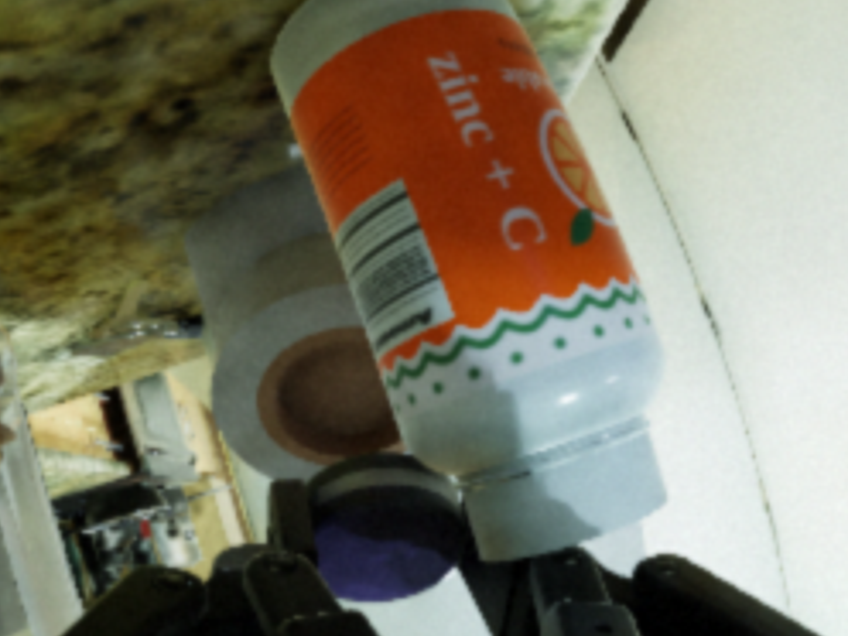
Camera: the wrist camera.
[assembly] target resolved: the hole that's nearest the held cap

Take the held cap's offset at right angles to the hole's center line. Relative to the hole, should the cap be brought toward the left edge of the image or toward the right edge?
It should be brought toward the left edge.
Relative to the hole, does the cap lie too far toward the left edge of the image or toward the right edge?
It lies too far toward the right edge.
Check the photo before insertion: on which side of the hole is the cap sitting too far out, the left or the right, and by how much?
The right, 3.6 mm
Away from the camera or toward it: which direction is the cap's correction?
Toward the camera.
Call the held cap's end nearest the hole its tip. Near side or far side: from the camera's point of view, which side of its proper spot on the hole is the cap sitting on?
Far side
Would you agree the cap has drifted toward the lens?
No
